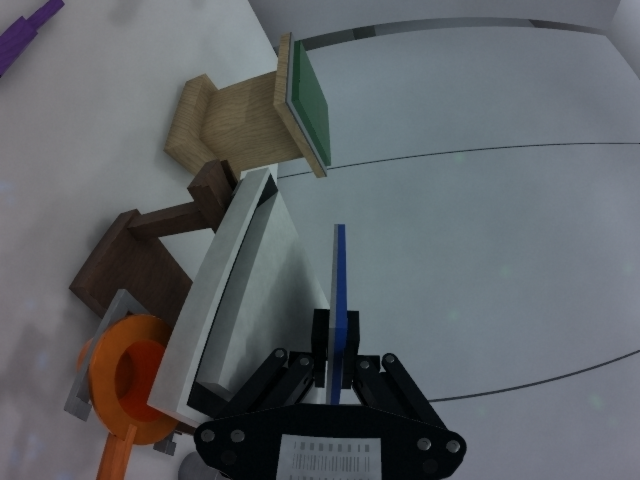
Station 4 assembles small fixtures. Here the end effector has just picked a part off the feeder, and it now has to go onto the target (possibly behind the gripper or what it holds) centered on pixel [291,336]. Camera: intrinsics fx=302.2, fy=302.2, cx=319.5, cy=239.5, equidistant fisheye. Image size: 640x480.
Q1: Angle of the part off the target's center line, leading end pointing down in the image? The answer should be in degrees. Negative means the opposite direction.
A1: -5

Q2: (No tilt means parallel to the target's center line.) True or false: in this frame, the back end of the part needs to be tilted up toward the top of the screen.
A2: True

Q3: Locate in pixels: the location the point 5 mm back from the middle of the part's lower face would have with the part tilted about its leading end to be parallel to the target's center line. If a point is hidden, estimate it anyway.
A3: (337,334)

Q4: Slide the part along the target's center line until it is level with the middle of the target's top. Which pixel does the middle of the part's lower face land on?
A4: (298,335)

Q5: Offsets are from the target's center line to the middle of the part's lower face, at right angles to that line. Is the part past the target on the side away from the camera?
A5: Yes

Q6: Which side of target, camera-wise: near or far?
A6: Far.

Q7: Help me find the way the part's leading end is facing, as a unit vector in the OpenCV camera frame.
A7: [-1.00, -0.04, 0.05]

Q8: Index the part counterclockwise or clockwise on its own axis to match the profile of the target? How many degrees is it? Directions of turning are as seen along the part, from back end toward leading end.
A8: 16° counterclockwise

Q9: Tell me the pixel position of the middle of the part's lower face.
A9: (329,334)

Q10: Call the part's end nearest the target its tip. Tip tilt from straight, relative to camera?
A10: 14° toward the camera.

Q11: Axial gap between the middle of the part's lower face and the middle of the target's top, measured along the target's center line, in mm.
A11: 20 mm

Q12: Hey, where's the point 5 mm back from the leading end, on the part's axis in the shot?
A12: (337,334)
